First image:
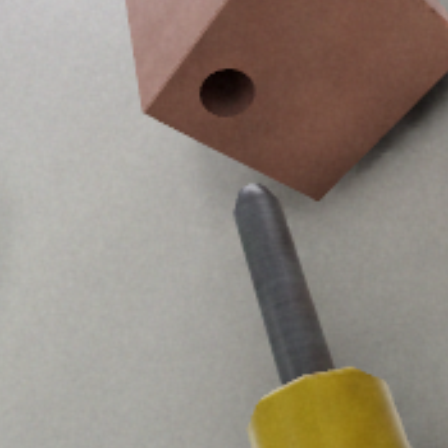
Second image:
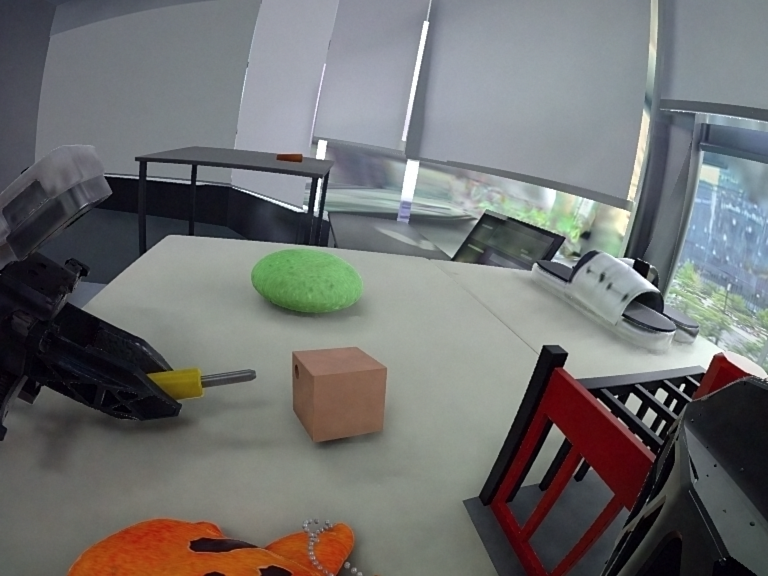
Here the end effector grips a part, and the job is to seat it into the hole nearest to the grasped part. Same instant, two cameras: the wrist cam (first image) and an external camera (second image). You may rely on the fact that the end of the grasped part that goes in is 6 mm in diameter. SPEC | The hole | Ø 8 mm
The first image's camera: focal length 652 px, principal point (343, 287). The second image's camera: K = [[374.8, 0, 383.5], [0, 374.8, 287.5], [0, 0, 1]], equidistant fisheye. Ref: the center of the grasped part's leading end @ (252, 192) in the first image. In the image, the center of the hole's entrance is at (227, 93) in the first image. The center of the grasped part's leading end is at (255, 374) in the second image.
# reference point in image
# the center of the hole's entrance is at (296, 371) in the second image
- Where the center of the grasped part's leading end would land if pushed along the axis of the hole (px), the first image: (224, 95)
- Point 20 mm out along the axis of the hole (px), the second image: (258, 374)
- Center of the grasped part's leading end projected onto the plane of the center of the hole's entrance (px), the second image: (296, 371)
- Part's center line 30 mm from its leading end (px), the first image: (319, 413)
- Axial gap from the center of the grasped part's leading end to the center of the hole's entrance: 21.2 mm
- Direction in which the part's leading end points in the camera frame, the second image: [0.92, -0.12, 0.37]
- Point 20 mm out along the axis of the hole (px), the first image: (254, 184)
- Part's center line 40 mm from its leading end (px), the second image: (178, 385)
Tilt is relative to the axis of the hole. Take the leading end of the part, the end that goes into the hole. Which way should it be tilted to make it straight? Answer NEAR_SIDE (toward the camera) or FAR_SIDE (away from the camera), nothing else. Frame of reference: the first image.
FAR_SIDE
